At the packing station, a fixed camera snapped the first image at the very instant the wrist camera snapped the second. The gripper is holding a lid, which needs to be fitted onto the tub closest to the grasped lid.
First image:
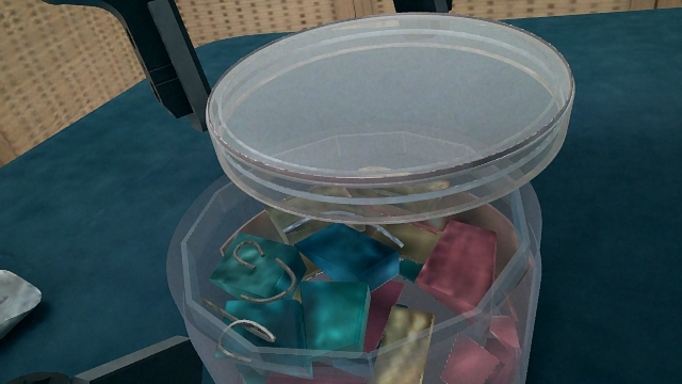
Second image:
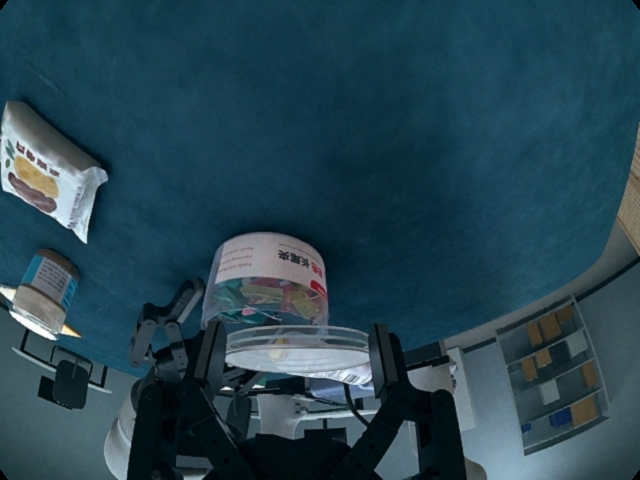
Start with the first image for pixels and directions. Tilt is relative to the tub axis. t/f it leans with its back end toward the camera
true
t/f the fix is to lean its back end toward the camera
false
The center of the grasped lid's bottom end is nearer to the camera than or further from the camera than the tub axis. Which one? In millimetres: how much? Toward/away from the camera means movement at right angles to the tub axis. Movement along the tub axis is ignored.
further, 26.7 mm
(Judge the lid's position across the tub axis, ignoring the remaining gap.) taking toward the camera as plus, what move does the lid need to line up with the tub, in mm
+26.7 mm
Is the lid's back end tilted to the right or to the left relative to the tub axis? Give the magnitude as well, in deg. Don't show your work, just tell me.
right, 3°
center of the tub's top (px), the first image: [347, 212]
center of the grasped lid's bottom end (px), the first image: [383, 111]
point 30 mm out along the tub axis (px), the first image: [327, 111]
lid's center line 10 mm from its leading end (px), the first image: [381, 80]
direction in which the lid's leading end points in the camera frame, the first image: [0.12, 0.78, 0.62]
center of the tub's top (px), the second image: [264, 333]
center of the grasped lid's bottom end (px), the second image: [298, 346]
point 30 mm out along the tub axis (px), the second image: [262, 372]
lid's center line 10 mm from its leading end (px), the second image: [298, 360]
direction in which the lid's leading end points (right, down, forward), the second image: [-0.04, -0.81, 0.58]
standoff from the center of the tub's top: 15.0 mm
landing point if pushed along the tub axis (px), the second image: [297, 326]
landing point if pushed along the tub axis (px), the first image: [388, 154]
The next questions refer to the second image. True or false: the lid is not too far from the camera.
True
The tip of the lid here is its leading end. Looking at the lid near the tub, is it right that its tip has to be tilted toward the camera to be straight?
No
